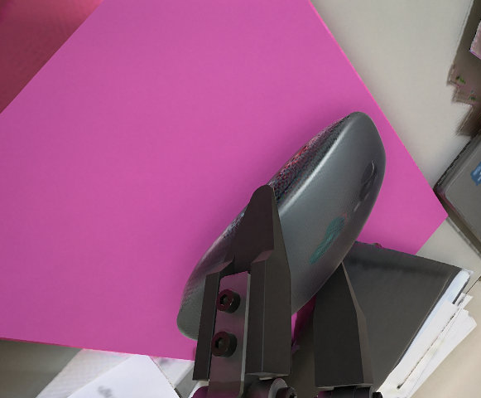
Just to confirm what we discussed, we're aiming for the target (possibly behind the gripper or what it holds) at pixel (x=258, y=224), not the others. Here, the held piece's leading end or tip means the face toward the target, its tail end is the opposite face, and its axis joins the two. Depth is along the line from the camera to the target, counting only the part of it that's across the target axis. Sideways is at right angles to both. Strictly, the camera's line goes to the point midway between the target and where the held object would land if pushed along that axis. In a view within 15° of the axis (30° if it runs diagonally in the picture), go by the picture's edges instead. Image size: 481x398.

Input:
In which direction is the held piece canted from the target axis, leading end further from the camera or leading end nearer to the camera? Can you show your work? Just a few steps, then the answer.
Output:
If it were straight, the held piece would be seen about 43° from end-on
It's seen about 49° from end-on
Its tail end leans 49 - 43 = 6° further from the camera, so its leading end points nearer to the camera
Final answer: Nearer
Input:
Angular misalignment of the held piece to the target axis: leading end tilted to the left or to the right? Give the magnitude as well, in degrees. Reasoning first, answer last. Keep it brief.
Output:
Leading end at (287, 221)
20 mm back along its center line: (315, 246)
If it were straight, that would be at (311, 247)
The difference has a component of 3.9 px to the right
At about 2.55 px/mm, that's 3.9 / 2.55 = 1.5 mm
Its tail end leans asin(1.5 / 20) = 4° that way, so its leading end points to the left
Final answer: Left, 4°
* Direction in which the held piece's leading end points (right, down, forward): [-0.62, -0.46, 0.63]
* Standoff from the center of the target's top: 8.8 mm
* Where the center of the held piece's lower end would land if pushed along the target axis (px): (278, 211)
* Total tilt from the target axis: 7°
